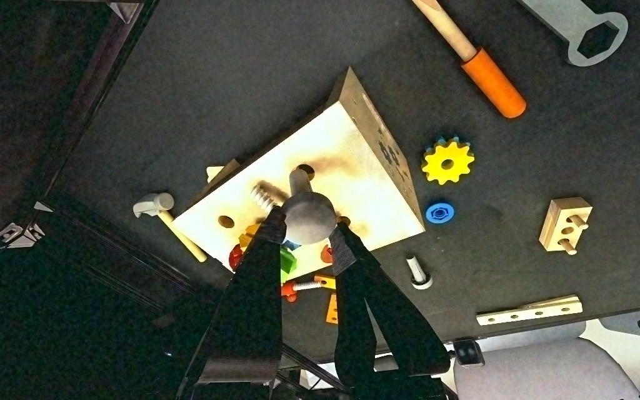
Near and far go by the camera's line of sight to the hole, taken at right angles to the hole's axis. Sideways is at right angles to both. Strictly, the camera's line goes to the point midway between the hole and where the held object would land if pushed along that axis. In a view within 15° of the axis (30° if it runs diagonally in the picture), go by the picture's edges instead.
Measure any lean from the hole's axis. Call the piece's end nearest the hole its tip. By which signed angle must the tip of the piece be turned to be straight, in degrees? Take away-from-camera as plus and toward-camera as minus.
-9°
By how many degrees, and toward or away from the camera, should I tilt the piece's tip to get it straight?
9 degrees, toward the camera.
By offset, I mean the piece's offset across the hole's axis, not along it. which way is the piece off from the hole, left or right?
left
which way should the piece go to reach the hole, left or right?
right
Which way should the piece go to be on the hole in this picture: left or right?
right
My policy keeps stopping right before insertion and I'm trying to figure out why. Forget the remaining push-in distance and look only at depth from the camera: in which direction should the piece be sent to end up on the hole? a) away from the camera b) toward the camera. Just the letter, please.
b
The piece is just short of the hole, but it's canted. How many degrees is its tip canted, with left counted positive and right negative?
+17°
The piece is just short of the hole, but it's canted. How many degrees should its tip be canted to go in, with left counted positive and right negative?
-17°
